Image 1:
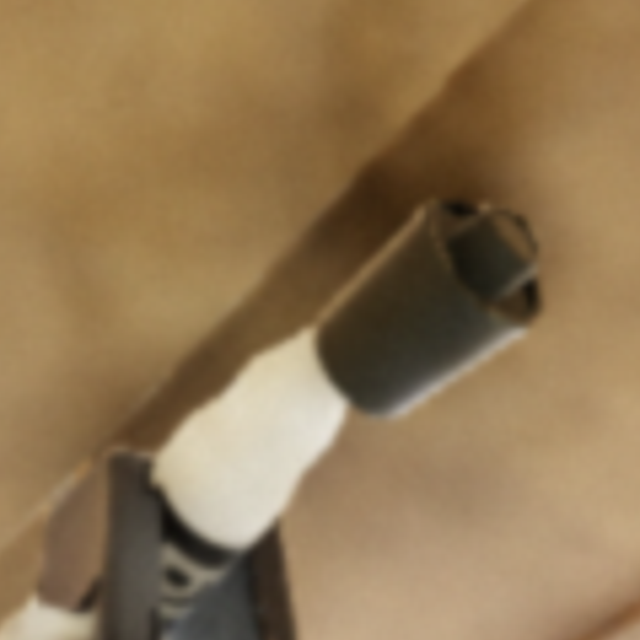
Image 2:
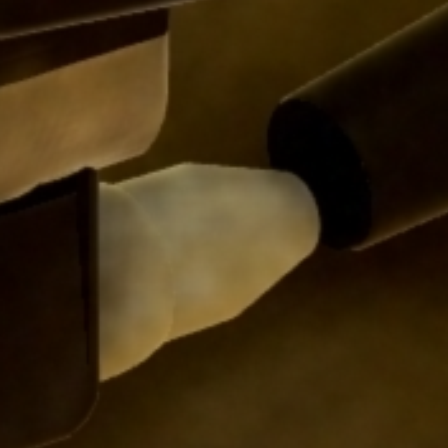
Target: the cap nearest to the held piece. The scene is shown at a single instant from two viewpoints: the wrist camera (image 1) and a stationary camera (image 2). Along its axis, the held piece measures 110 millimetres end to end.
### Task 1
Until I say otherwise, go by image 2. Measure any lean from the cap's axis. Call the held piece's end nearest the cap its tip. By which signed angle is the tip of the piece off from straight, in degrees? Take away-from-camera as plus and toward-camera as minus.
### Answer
+6°
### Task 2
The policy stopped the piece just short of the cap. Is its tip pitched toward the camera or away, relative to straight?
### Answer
Its tip is pitched away from the camera.
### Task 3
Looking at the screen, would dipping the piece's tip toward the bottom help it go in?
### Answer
No
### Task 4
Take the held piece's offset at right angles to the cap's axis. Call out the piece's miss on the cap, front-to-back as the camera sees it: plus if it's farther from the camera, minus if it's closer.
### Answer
+3 mm
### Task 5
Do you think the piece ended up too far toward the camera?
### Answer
No
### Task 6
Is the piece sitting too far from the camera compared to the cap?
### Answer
Yes
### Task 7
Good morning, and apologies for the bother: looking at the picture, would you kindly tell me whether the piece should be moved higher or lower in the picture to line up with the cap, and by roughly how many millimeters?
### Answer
Higher, by 2 mm
